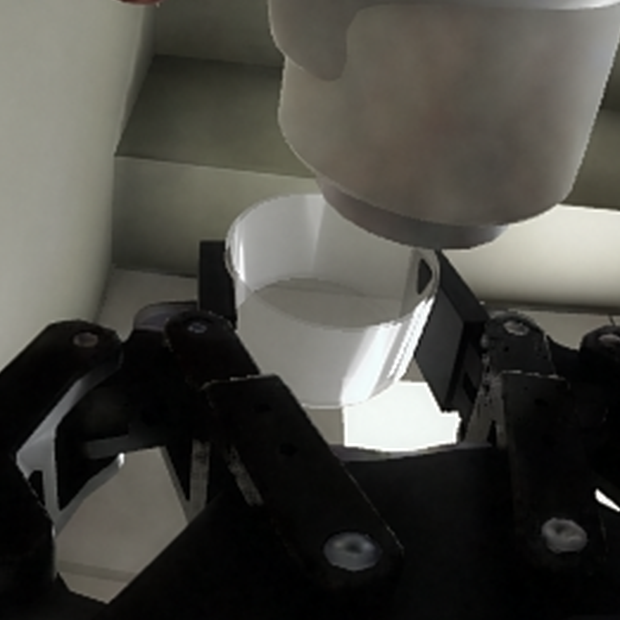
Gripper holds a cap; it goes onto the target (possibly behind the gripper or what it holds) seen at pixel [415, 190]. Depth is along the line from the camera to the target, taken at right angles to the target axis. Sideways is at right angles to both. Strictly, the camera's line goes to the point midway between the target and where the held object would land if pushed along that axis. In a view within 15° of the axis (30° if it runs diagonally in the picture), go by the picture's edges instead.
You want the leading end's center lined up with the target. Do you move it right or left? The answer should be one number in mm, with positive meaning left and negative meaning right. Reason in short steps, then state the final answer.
Leading end at (334, 253), target at (415, 190)
Gap along the axis ≈ 18.3 mm
Pushed straight on, it lands at (350, 179)
Its miss has a component of 66.1 px left
Scale that way ≈ 5.02 px/mm
Offset = 66.1 / 5.02 = 13.2 mm
So: -13.2
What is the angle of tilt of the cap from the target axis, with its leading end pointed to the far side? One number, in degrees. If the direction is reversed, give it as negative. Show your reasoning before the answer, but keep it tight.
Leading end at (334, 253)
20 mm back along its center line: (319, 320)
If it were straight, that would be at (317, 323)
The difference has a component of 2.9 px to the far side
At about 2.9 px/mm, that's 2.9 / 2.9 = 1.0 mm
Its rear end leans asin(1.0 / 20) = 3° that way, so its leading end points to the near side
So: -3
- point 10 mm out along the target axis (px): (404, 231)
